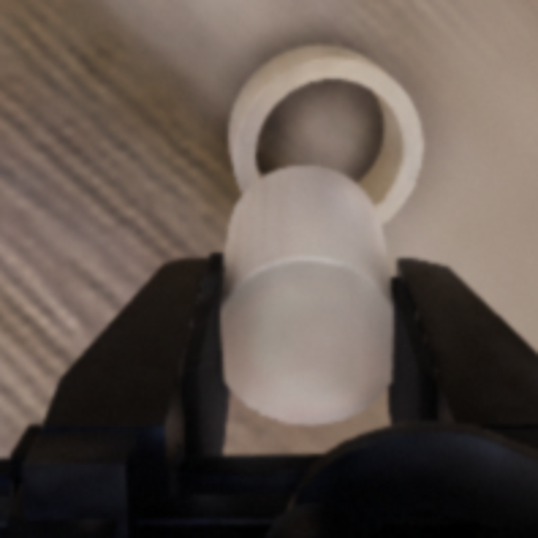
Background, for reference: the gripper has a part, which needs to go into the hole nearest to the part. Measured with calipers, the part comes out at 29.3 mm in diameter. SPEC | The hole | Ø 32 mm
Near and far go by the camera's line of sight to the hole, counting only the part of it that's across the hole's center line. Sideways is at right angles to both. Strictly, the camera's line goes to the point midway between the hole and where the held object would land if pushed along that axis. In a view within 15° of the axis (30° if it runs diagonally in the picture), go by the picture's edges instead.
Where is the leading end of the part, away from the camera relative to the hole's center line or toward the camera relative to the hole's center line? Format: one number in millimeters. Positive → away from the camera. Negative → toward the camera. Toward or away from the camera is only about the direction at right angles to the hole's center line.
4.6
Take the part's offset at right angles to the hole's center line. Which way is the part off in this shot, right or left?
It's off to the left.
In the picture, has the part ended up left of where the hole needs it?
Yes
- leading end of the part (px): [305, 235]
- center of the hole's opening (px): [330, 153]
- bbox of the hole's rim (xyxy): [255, 79, 404, 226]
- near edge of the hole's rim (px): [297, 87]
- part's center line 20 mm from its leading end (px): [306, 300]
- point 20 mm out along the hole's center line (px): [354, 189]
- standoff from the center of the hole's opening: 17.6 mm
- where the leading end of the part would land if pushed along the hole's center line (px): [289, 198]
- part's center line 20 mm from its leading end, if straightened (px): [327, 289]
